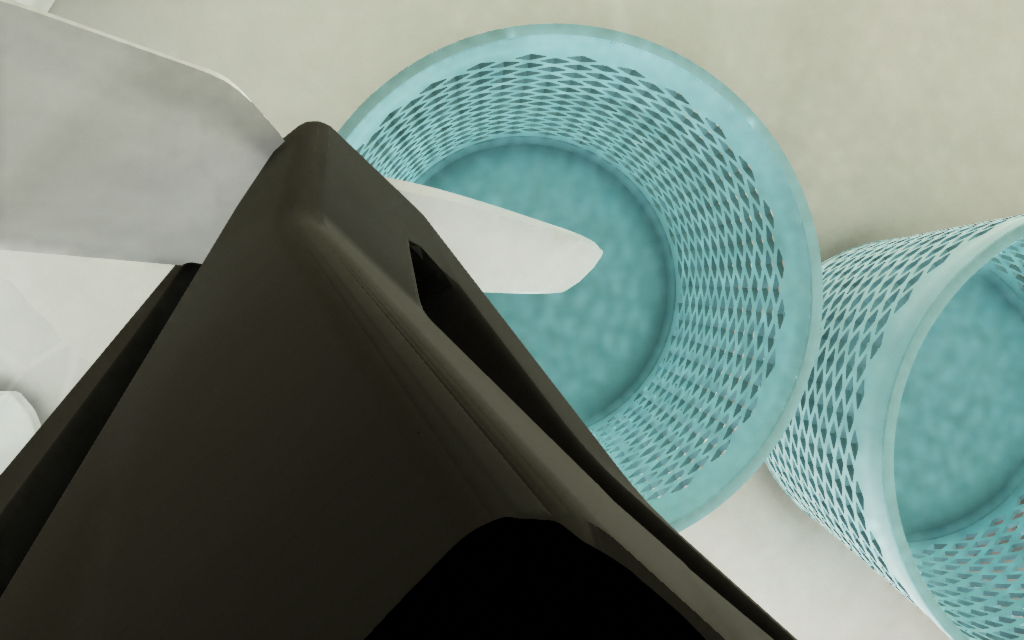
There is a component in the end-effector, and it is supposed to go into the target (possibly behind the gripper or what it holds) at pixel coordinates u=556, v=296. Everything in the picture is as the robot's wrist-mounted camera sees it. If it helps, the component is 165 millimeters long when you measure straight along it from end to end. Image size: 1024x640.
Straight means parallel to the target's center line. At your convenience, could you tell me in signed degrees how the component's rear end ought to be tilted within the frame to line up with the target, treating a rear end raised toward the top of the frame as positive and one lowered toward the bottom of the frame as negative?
-3°
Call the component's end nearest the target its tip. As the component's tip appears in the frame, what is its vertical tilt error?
Tip tilted down
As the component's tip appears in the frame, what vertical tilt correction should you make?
Tip tilted up
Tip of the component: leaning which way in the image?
Right
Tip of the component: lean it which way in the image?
Left
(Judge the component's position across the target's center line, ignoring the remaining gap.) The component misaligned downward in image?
No
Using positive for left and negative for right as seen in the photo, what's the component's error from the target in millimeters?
-3.2 mm
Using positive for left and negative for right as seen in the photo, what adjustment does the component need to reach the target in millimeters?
+3.2 mm
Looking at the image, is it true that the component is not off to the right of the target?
No
